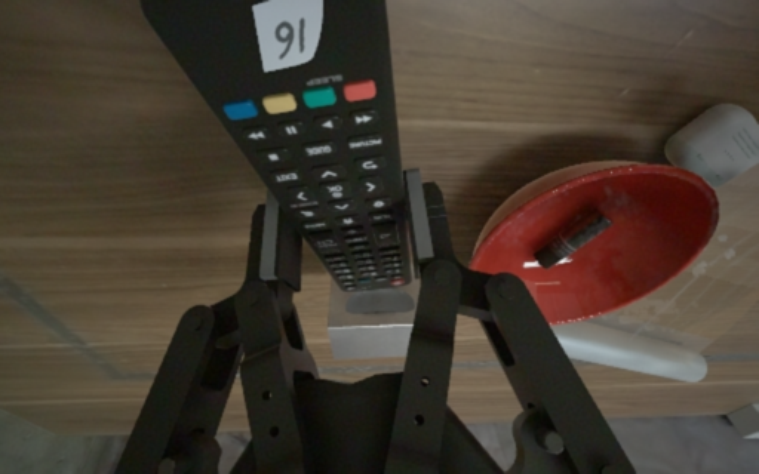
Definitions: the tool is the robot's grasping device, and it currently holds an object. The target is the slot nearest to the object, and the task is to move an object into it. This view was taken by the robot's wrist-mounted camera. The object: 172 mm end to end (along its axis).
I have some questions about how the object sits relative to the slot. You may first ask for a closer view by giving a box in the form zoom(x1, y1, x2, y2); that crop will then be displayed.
zoom(160, 0, 570, 410)
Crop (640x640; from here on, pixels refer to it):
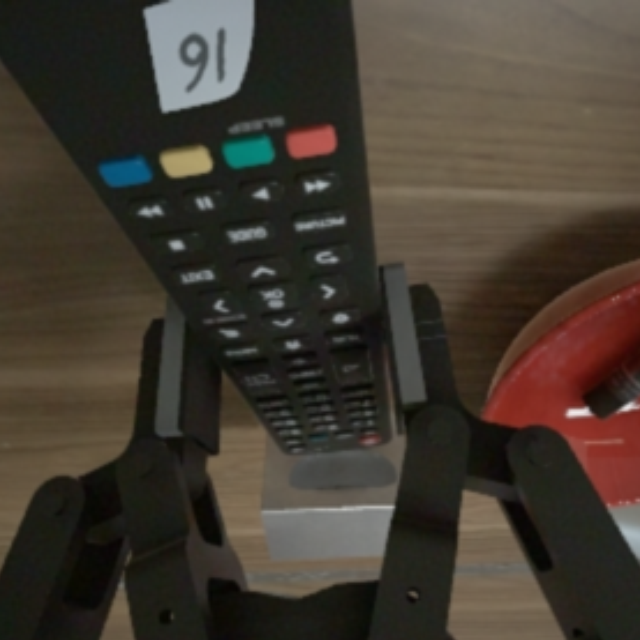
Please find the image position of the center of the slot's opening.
(342, 469)
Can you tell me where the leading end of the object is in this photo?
(337, 438)
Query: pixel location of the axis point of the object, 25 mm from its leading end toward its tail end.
(328, 412)
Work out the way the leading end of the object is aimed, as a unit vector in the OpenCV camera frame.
[0.13, 0.50, 0.86]
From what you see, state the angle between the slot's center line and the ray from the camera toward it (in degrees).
35°
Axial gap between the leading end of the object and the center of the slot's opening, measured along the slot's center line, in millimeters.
22 mm
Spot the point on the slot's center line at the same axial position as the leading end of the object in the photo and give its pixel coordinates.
(342, 438)
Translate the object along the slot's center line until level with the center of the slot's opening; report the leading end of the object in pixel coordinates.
(338, 469)
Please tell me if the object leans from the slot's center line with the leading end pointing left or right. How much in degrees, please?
Right, 7°
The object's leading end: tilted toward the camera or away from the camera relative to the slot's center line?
Away
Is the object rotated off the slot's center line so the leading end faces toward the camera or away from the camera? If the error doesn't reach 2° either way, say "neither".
Away
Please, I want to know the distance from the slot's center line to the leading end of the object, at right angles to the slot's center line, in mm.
2 mm
